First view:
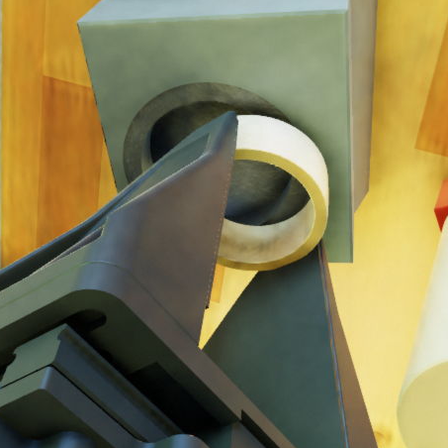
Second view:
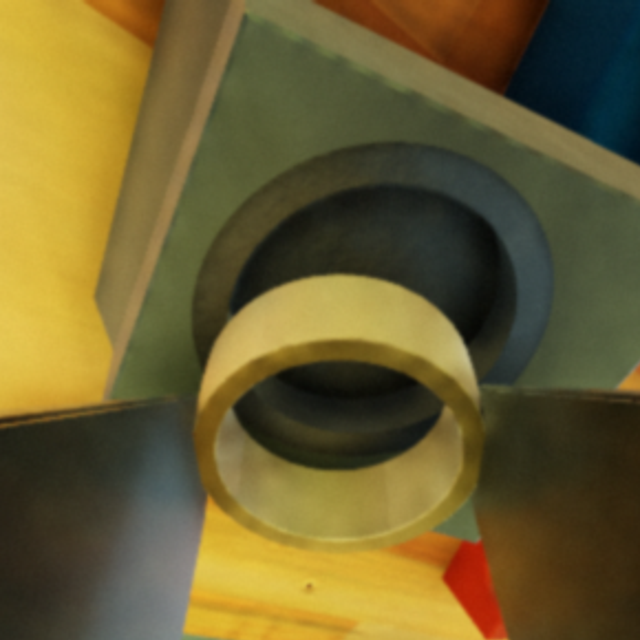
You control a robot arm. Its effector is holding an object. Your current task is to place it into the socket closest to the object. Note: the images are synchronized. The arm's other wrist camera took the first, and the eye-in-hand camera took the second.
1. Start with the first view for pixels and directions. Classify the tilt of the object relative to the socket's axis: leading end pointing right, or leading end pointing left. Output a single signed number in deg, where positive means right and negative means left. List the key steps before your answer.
Leading end at (253, 178)
10 mm back along its center line: (249, 201)
If it were straight, that would be at (247, 198)
The difference has a component of 2.9 px right
At about 3.92 px/mm, that's 2.9 / 3.92 = 0.7 mm
Its back end leans asin(0.7 / 10) = 4° that way, so its leading end points left
Final answer: -4
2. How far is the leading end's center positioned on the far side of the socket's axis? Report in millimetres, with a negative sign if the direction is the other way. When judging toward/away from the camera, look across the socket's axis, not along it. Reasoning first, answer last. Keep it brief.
The first view: leading end at (253, 178), socket at (215, 171)
The second view: leading end at (337, 391), socket at (372, 325)
Let g be the gap along the axis, d the offset away from the first view's camera, and s the offset to the right in the first view
s ≈ 10.3 mm
In the first view it looks -1.7 mm out along the axis: 0.54 g + 0.84 d - 0.04 s = -1.7
In the second view it looks 8.2 mm out along the axis: 0.56 g - 0.73 d + 0.39 s = 8.2
Solving: g = 3.0 mm, d = -3.4 mm
Final answer: -3.4
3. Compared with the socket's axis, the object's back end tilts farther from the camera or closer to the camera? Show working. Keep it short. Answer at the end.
Leading end at (253, 178)
10 mm back along its center line: (249, 201)
If it were straight, that would be at (247, 198)
The difference has a component of 2.2 px farther from the camera
At about 3.25 px/mm, that's 2.2 / 3.25 = 0.7 mm
Its back end leans asin(0.7 / 10) = 4° that way, so its leading end points closer to the camera
Final answer: farther
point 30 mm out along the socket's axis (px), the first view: (191, 236)
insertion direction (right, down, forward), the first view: [0.13, -0.53, 0.84]
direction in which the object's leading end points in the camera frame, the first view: [0.08, -0.60, 0.79]
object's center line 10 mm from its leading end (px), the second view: (337, 436)
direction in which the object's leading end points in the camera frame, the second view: [0.05, -0.67, 0.74]
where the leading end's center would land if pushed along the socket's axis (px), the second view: (335, 379)
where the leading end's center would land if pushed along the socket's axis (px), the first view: (254, 172)
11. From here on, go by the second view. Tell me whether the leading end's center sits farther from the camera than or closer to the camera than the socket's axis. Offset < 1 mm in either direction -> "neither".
farther
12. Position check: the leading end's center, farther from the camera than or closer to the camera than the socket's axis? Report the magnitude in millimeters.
8.3 mm farther
